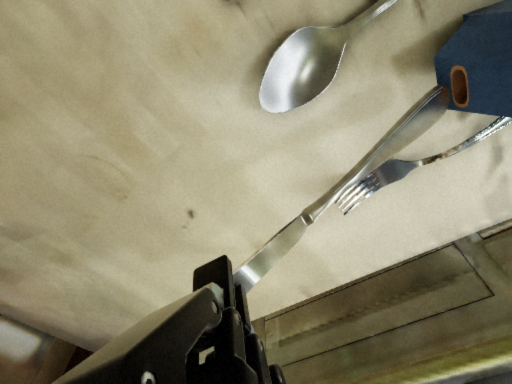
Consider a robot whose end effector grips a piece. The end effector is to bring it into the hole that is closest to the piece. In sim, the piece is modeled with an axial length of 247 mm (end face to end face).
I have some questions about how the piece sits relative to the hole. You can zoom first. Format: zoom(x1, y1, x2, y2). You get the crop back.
zoom(340, 30, 510, 200)
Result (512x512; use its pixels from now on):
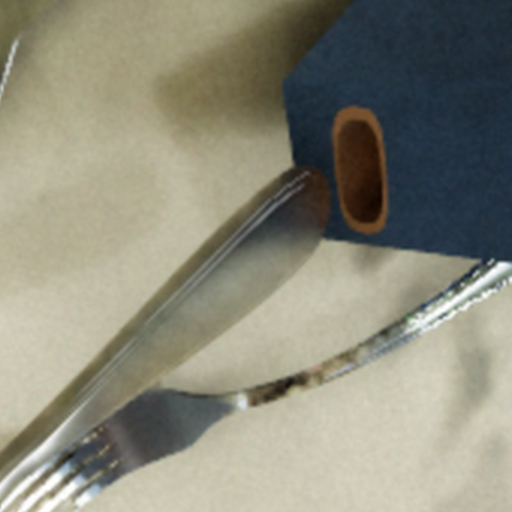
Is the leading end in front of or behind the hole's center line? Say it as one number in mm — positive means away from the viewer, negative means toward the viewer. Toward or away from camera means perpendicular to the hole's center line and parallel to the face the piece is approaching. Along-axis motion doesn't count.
4.8
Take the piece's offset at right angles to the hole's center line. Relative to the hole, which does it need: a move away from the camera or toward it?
toward
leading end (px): (322, 193)
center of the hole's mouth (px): (360, 173)
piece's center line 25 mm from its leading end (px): (237, 269)
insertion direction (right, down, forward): [0.67, -0.73, 0.12]
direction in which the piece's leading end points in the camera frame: [0.75, -0.65, 0.11]
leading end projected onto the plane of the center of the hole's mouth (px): (333, 180)
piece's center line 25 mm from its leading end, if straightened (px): (248, 279)
